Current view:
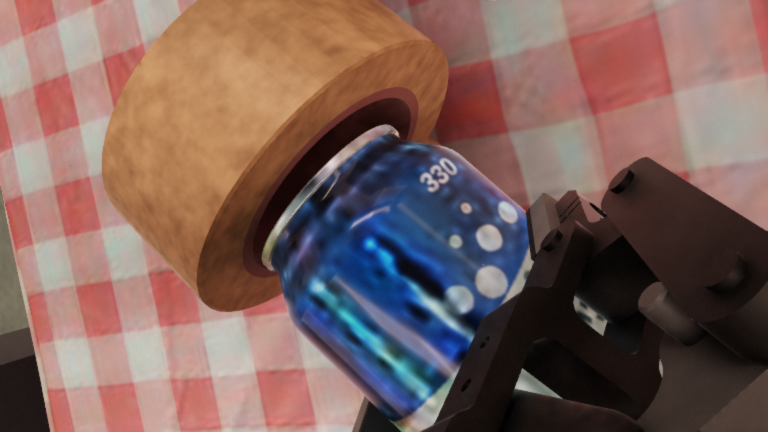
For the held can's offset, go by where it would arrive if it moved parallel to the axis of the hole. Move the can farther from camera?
Yes
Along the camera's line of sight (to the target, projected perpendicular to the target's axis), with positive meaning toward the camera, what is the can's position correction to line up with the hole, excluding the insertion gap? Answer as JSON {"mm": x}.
{"mm": -17}
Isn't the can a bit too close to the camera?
Yes
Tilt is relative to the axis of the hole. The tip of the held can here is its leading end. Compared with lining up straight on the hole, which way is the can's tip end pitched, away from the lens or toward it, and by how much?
Toward the lens, 7°
